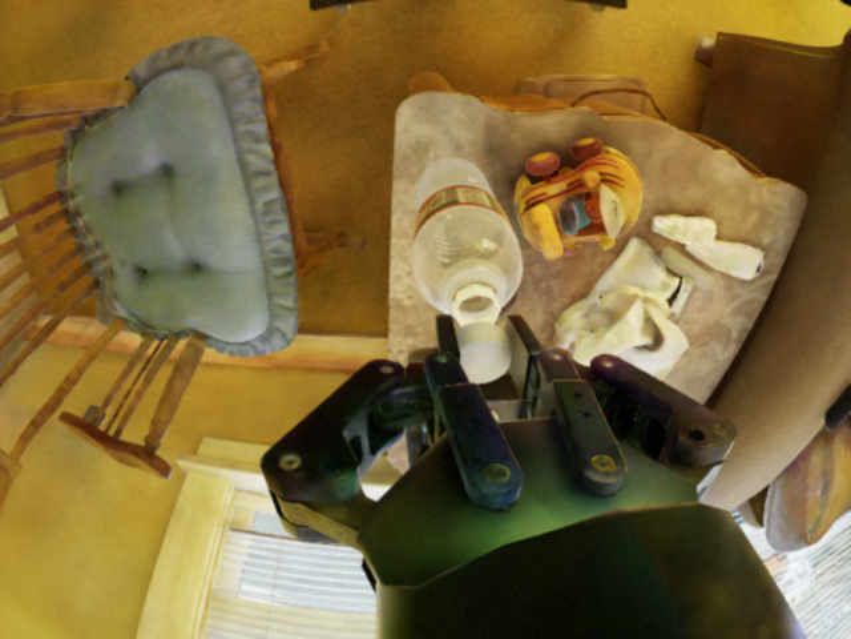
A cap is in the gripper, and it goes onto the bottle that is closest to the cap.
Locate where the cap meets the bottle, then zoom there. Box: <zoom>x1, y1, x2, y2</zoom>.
<zoom>420, 260, 560, 400</zoom>
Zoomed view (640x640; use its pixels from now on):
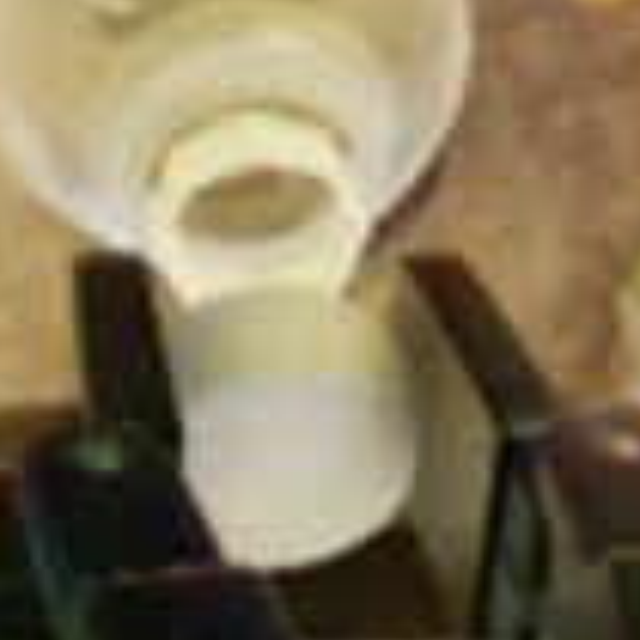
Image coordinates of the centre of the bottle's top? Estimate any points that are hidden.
(261, 241)
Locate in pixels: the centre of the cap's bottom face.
(265, 399)
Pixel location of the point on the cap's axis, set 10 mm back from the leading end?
(279, 466)
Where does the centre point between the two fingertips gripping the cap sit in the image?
(261, 344)
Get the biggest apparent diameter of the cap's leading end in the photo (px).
286 px
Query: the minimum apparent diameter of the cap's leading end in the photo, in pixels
217 px
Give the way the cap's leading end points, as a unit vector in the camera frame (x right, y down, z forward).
[-0.02, -0.58, 0.82]
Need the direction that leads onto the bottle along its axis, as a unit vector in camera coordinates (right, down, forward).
[-0.01, -0.60, 0.80]
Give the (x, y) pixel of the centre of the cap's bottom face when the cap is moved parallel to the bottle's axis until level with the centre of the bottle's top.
(246, 287)
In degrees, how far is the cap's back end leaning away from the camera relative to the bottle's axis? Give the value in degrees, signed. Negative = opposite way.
-1
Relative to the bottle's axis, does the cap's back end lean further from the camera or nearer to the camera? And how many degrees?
nearer, 1 degree
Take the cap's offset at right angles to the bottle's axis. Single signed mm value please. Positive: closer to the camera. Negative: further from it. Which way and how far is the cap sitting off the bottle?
-5.6
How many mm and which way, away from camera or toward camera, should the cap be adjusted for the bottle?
5.6 mm toward the camera.
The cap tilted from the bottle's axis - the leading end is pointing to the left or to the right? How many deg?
left, 1 degree
